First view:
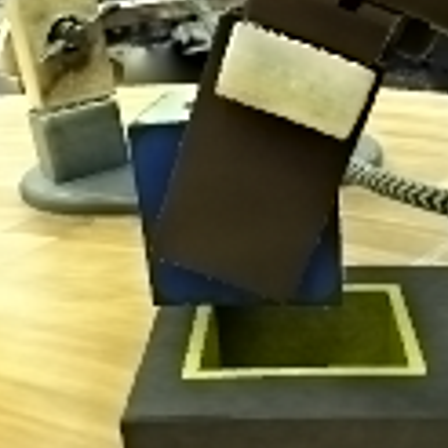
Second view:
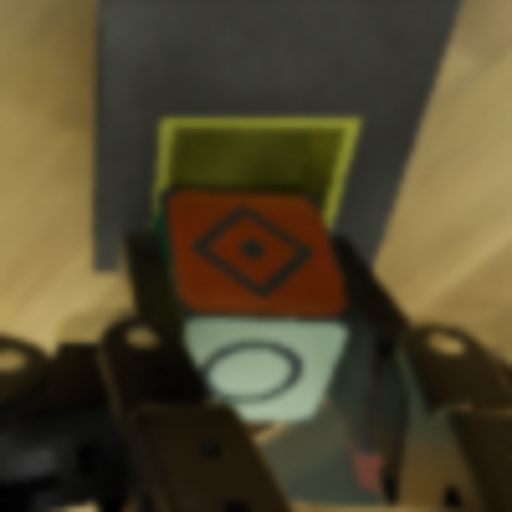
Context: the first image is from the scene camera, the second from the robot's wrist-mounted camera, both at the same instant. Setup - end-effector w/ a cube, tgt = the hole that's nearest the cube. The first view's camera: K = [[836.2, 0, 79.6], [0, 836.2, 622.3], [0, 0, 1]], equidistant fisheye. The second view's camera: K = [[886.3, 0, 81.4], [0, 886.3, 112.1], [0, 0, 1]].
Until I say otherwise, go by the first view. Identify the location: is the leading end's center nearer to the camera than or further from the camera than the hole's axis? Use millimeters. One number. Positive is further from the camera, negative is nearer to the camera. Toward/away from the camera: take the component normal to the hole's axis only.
+5.0

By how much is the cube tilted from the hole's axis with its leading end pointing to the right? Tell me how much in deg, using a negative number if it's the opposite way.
-1

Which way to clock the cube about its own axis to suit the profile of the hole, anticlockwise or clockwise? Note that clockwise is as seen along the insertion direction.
anticlockwise

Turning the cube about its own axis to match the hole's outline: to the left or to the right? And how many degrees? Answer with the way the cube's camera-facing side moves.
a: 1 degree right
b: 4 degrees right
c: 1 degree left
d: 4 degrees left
b
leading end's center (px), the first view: (255, 272)
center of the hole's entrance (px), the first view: (301, 325)
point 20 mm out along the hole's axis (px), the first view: (293, 210)
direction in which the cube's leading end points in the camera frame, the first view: [0.17, 0.71, 0.68]
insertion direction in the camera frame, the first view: [0.18, 0.72, 0.67]
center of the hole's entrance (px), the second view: (248, 189)
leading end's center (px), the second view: (225, 245)
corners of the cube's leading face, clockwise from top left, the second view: (160, 186), (317, 193), (282, 296), (141, 291)
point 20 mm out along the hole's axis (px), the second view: (264, 268)
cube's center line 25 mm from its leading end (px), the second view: (246, 352)
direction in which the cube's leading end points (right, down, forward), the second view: [-0.02, -0.62, 0.78]
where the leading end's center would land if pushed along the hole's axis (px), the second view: (220, 214)
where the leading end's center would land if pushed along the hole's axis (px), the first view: (259, 315)

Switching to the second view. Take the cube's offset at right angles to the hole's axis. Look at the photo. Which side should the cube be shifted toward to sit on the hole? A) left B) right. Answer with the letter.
B
